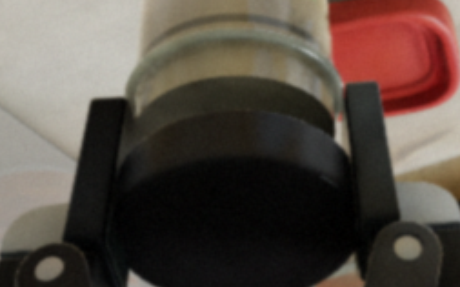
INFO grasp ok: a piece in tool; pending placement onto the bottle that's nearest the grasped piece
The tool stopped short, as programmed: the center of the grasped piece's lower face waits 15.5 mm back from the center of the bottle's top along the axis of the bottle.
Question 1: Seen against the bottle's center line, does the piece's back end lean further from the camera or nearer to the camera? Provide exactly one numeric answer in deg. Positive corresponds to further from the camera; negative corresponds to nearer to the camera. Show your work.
Leading end at (238, 192)
10 mm back along its center line: (238, 232)
If it were straight, that would be at (238, 235)
The difference has a component of 3.2 px nearer to the camera
At about 2.38 px/mm, that's 3.2 / 2.38 = 1.3 mm
Its back end leans asin(1.3 / 10) = 7° that way, so its leading end points further from the camera
=> -7
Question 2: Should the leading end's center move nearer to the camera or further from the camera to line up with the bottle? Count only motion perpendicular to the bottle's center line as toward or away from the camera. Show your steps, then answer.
Leading end at (238, 192), bottle at (236, 138)
Gap along the axis ≈ 15.5 mm
Pushed straight on, it lands at (237, 130)
Its miss has a component of 7.4 px nearer to the camera
Scale that way ≈ 2.56 px/mm
Offset = 7.4 / 2.56 = 2.9 mm
=> further
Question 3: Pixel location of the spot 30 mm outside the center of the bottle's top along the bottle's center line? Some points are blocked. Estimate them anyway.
(236, 263)
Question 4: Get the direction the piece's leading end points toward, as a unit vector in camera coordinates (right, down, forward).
[-0.06, -0.66, 0.75]
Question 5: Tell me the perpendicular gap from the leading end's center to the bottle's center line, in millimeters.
2.9
